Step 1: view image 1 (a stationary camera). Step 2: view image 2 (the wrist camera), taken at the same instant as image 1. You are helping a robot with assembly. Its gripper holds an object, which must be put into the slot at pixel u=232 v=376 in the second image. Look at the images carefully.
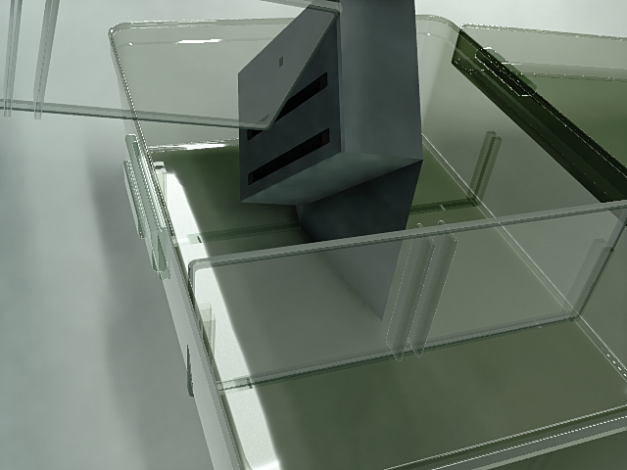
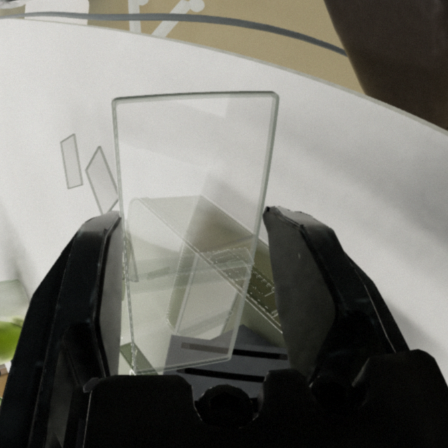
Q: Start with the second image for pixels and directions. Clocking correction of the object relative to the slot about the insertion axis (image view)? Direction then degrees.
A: CW 20 deg

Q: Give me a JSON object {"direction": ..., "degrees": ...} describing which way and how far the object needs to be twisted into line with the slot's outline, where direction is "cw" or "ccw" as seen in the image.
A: {"direction": "cw", "degrees": 20}

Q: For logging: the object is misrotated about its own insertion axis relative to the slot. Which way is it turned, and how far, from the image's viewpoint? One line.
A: counterclockwise 20 degrees

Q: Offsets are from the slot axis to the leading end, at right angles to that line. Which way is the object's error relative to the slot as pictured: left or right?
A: Left

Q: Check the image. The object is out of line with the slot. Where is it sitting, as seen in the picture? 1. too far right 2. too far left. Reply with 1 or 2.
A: 2

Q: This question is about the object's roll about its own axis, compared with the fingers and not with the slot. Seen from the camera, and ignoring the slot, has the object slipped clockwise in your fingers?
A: No

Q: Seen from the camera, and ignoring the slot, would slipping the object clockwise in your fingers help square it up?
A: Yes

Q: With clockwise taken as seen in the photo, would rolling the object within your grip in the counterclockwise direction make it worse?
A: Yes
